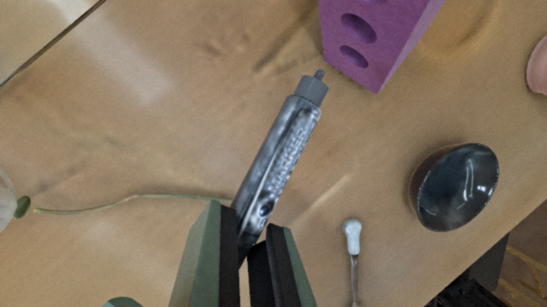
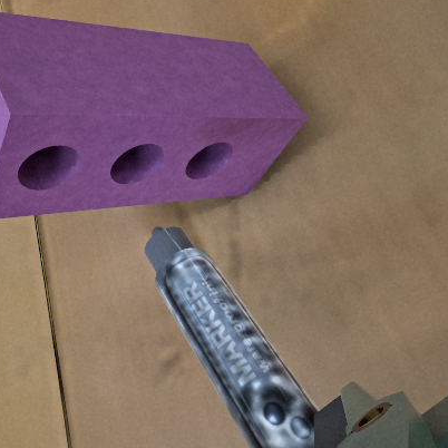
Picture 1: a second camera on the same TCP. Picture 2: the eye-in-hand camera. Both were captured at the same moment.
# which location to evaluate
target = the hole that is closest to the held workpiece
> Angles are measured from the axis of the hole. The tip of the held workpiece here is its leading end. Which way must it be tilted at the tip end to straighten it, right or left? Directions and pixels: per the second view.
right

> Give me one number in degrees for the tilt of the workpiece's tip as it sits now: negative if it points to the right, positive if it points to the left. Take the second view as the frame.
+4.0°
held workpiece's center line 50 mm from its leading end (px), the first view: (275, 161)
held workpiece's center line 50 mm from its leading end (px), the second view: (233, 350)
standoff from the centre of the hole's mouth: 28.0 mm
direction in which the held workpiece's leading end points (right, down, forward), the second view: [-0.43, -0.64, 0.64]
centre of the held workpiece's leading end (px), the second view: (155, 228)
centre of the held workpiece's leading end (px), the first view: (321, 70)
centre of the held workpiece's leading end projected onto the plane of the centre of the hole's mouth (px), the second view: (122, 166)
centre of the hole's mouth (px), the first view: (358, 29)

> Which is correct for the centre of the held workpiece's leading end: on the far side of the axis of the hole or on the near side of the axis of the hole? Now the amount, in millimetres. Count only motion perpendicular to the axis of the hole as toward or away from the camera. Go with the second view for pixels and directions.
near side, 3.3 mm

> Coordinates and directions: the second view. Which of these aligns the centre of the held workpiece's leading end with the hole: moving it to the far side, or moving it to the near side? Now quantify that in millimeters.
far side, 3.3 mm
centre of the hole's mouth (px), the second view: (137, 164)
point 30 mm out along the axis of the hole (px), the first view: (321, 78)

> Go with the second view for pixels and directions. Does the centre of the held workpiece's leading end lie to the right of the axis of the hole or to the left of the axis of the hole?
left

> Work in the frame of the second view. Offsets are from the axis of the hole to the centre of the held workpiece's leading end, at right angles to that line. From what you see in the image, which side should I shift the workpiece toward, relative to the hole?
The right
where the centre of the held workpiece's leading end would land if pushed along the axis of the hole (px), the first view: (357, 21)
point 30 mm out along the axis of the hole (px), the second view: (173, 230)

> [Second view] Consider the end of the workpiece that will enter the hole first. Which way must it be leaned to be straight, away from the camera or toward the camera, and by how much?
Toward the camera, 11.2°

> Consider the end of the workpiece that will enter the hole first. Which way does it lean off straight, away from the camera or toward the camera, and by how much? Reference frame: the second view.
Away from the camera, 11.2°
